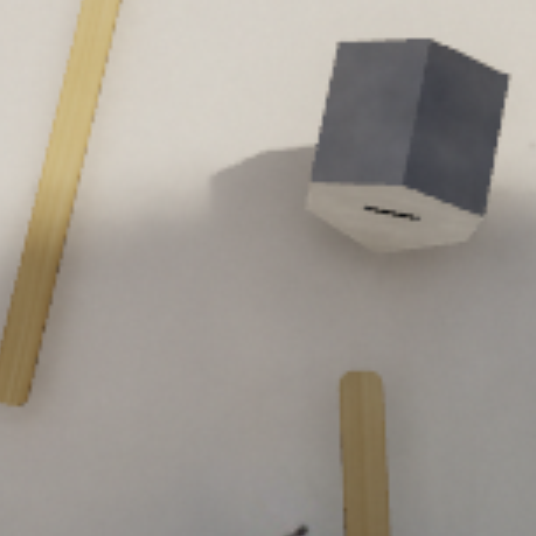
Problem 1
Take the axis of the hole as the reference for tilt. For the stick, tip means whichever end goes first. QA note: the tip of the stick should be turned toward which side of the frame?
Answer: Right
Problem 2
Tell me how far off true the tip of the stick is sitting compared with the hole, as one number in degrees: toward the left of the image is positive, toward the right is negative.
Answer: 13.4°
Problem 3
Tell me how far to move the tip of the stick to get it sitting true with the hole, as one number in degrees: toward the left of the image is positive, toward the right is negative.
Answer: -13.4°
